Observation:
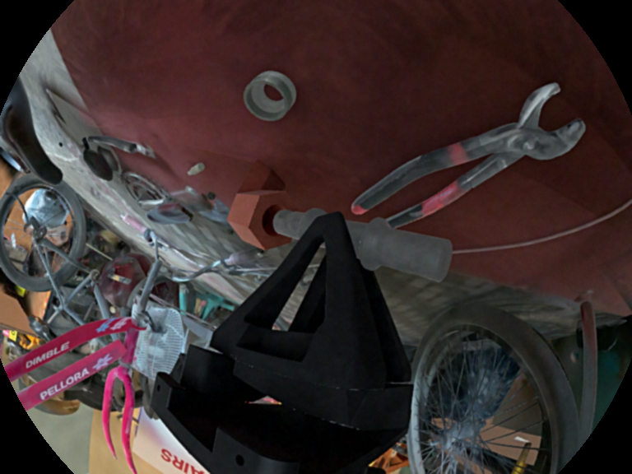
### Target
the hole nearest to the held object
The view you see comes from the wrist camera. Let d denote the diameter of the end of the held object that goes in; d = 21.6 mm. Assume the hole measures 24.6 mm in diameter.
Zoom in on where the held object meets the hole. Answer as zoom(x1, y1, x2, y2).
zoom(190, 110, 390, 310)
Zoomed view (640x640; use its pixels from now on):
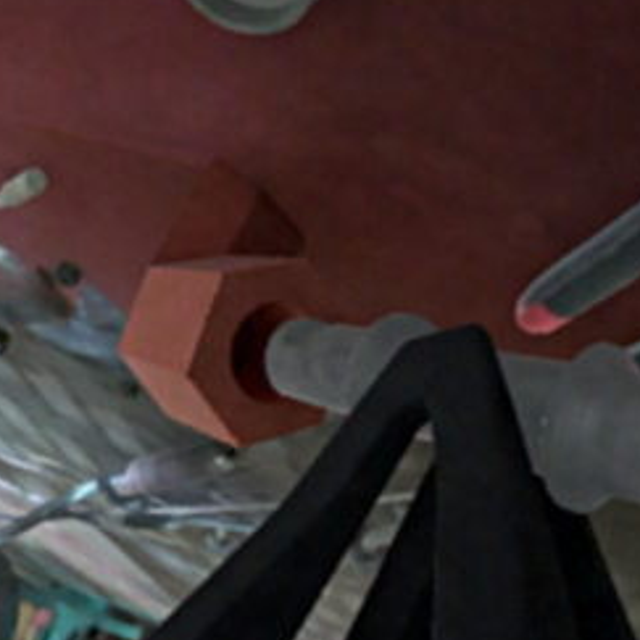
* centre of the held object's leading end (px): [296, 357]
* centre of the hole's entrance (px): [275, 353]
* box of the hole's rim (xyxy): [230, 301, 317, 403]
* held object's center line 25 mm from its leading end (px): [374, 375]
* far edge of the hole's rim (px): [315, 362]
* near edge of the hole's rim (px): [231, 343]
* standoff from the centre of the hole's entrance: 22.2 mm
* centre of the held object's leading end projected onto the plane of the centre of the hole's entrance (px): [242, 344]
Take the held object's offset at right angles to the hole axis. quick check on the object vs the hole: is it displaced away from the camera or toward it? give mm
toward the camera, 9.5 mm
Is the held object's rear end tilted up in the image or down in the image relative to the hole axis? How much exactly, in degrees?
0°
